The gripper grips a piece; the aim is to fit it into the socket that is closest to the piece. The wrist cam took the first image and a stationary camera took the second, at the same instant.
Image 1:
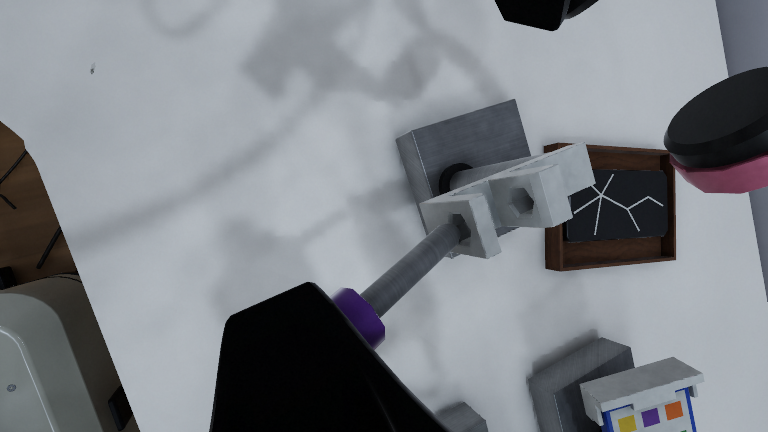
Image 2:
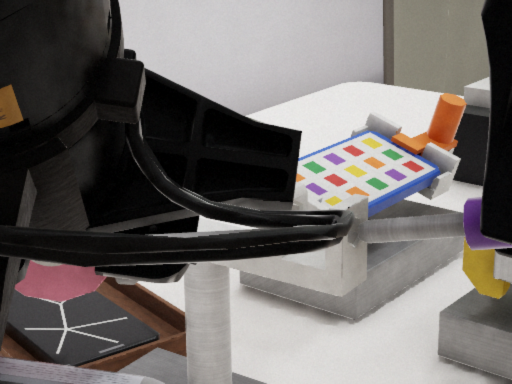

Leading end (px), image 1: [453, 230]
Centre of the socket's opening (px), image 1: [458, 228]
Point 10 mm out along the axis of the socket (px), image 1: [431, 240]
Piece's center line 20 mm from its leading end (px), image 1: [410, 269]
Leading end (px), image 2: [359, 232]
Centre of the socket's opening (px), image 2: [355, 230]
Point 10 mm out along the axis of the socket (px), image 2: [381, 236]
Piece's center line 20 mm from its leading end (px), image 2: [416, 228]
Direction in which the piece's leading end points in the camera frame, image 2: [-0.91, 0.09, 0.41]
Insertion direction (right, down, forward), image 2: [-0.82, -0.17, 0.54]
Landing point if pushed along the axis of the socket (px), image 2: [355, 231]
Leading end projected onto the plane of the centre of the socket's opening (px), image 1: [458, 228]
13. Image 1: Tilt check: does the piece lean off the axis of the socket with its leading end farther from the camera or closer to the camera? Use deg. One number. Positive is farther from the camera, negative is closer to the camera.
8
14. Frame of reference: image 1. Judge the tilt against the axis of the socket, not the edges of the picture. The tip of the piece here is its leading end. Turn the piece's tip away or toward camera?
toward
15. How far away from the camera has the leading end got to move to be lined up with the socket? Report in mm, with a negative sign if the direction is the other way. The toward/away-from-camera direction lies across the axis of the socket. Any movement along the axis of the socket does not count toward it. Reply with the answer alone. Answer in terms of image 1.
-0.1
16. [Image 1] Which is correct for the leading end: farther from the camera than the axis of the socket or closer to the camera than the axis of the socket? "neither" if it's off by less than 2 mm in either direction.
neither
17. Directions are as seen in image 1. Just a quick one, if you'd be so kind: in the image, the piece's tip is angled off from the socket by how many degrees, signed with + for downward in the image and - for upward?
-15°
